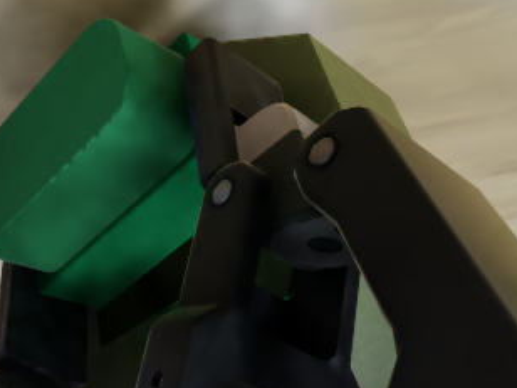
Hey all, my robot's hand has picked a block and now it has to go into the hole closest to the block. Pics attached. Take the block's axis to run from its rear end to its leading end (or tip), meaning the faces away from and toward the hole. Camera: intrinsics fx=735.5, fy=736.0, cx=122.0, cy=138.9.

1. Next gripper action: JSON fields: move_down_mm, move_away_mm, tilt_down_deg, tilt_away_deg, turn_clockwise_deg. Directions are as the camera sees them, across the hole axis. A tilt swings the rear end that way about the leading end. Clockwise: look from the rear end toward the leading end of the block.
{"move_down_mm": 7.4, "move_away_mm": -4.2, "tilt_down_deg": -4, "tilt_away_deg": 1, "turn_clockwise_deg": 2}
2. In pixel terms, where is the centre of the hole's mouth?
[181, 230]
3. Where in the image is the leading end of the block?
[168, 190]
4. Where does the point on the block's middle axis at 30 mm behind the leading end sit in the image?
[68, 152]
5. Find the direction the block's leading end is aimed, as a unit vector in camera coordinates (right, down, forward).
[0.76, 0.31, 0.56]
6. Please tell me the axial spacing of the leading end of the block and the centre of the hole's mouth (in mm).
5.5 mm
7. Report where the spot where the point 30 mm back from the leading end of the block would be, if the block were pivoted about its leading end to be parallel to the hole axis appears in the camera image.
[72, 142]
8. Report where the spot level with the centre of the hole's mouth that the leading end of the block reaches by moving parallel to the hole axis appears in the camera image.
[184, 197]
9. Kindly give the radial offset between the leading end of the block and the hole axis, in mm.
8.5 mm
